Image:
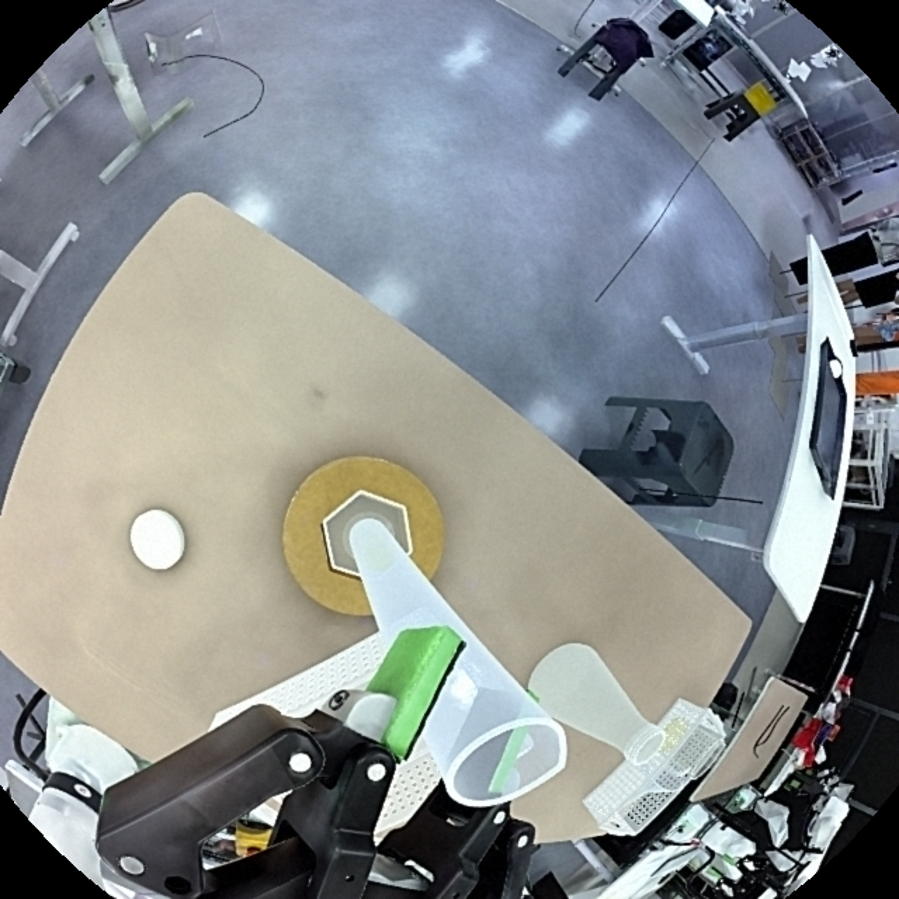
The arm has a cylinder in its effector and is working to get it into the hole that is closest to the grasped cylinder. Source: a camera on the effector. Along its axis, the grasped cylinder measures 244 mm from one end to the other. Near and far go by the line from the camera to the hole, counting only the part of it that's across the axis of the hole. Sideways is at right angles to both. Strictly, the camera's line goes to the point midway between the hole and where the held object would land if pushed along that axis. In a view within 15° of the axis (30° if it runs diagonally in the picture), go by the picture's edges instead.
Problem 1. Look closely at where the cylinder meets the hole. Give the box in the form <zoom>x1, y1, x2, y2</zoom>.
<zoom>300, 440, 650, 790</zoom>
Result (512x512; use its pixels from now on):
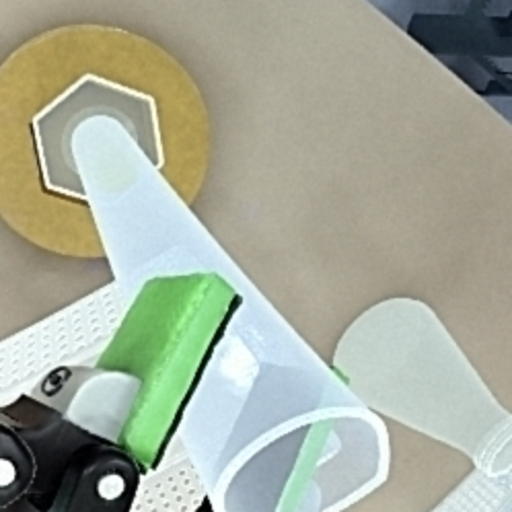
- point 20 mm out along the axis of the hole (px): [99, 158]
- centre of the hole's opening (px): [94, 148]

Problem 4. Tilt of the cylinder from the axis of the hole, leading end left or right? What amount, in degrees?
0°
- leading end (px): [98, 141]
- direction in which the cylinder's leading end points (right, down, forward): [-0.33, -0.03, 0.94]

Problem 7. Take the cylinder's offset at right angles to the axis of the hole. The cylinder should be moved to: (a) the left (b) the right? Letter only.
a

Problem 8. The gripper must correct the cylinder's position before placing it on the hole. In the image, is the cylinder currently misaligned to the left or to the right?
To the right

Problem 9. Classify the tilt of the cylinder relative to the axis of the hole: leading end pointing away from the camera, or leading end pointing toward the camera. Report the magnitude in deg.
toward, 1°

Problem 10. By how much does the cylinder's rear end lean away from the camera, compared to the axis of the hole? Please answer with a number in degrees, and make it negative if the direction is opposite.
1
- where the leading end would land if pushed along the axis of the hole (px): [97, 139]

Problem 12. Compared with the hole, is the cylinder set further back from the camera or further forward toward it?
Further forward

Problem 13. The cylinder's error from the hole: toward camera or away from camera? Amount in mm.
Toward camera, 4 mm.
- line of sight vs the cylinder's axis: 16°
